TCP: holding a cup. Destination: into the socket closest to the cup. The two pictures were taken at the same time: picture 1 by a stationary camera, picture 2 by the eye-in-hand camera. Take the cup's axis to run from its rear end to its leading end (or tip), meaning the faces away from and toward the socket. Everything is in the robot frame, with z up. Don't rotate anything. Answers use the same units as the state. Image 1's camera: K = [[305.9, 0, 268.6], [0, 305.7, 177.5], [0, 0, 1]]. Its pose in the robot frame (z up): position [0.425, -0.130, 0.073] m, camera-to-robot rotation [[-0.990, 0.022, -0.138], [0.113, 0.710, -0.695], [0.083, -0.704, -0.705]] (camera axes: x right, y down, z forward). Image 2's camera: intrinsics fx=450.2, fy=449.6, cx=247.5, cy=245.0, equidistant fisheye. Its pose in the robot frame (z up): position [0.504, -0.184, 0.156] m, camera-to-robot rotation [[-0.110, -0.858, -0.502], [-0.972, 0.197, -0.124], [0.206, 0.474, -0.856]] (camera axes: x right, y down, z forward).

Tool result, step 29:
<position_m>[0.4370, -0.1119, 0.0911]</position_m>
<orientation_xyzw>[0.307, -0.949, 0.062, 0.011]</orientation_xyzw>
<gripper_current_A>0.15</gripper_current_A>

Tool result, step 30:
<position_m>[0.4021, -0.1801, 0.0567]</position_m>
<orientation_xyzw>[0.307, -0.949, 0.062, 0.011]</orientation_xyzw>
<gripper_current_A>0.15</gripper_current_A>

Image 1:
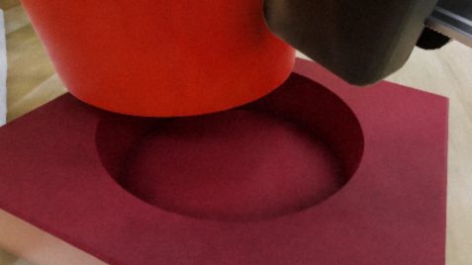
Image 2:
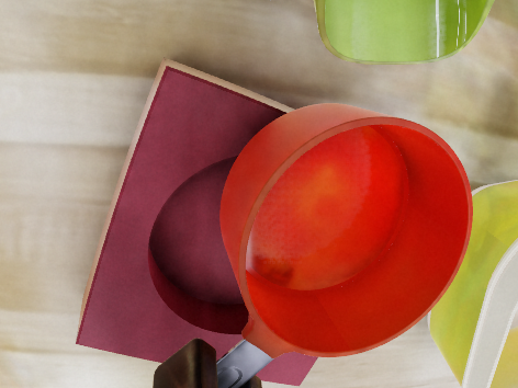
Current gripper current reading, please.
0.15 A

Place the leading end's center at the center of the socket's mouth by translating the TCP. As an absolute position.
[0.3865, -0.1554, 0.0517]

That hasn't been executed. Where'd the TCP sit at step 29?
[0.4370, -0.1119, 0.0911]

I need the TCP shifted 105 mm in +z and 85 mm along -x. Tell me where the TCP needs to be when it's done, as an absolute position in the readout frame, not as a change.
[0.3171, -0.1801, 0.1617]
